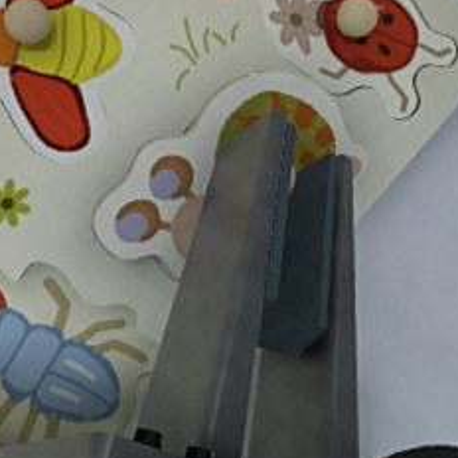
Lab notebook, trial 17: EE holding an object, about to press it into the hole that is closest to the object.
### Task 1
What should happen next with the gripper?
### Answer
Swing the object's tail end 11° to the left and 21° toward the top of the picture, pivoting on its leading end. Shift the object 1.3 mm toward the bottom of the picture. Then slide it straight in.
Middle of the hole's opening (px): (223, 198)
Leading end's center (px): (236, 185)
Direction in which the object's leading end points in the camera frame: [-0.34, -0.15, 0.93]
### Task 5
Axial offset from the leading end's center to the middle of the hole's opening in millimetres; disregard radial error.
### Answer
Hard to tell from nearly end-on: about 12 to 29 mm. A side view would settle it.
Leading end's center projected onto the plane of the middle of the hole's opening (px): (223, 193)
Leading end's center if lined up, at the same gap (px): (235, 190)
